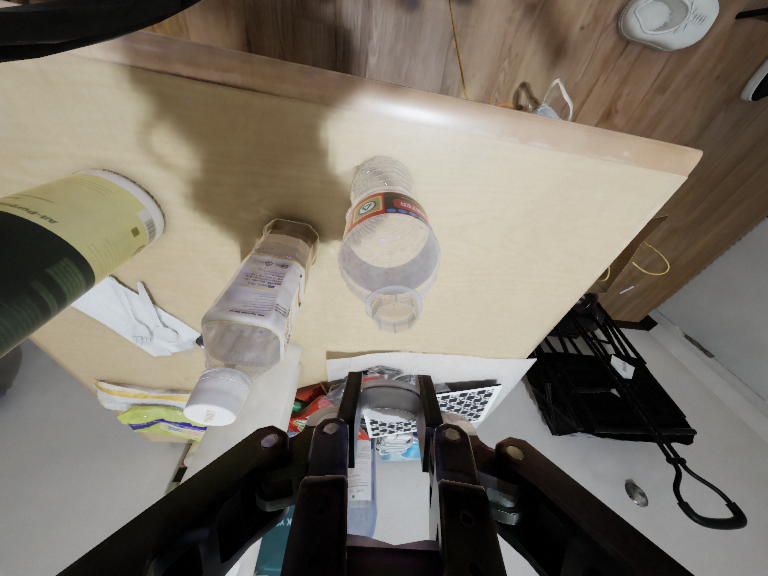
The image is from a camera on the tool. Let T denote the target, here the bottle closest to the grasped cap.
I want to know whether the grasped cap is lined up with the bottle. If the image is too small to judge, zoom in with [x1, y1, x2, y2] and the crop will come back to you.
[290, 240, 500, 450]
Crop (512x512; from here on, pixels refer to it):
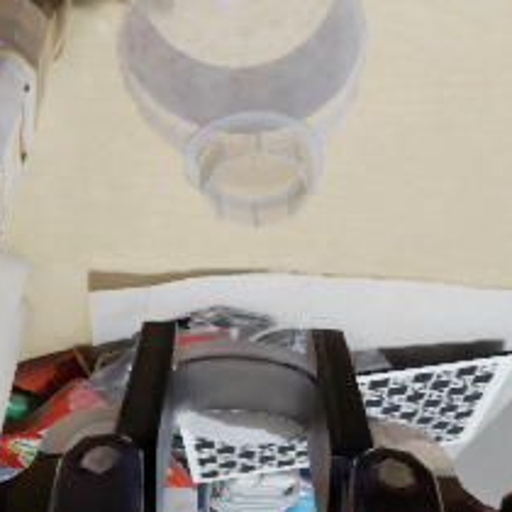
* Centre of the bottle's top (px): [258, 193]
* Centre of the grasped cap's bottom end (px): [242, 363]
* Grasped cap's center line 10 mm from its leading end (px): [241, 417]
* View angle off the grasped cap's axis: 70°
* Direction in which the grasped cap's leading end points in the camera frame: [0.04, -0.74, 0.67]
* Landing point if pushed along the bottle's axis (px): [236, 252]

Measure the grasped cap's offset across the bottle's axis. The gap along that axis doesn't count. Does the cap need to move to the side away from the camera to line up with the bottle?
No

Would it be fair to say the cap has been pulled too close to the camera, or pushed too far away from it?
pushed

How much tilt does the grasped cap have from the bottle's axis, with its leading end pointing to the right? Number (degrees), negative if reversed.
5

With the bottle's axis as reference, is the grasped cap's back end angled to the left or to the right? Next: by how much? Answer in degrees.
Left, 5°

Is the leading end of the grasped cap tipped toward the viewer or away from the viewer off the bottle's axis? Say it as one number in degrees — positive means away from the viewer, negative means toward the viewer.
-7

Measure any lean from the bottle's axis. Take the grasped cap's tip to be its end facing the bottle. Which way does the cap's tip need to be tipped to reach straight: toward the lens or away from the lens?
Away from the lens, by 7°.
